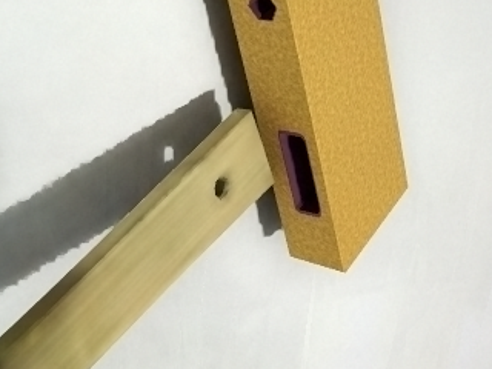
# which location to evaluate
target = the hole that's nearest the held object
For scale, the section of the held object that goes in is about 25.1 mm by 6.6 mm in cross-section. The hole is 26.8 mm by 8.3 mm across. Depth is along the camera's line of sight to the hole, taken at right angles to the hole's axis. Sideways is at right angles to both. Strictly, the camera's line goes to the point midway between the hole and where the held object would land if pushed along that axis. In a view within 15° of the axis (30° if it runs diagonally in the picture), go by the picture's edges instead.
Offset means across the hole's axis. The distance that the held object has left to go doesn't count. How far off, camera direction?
2.3 mm too close to the camera.
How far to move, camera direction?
2.3 mm away from the camera.
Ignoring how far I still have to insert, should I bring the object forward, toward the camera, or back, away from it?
I should bring it back.
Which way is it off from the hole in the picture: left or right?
Left
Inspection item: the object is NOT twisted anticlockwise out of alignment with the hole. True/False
False
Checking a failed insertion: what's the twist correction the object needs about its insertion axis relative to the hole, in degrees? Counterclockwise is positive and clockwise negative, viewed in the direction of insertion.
-3°
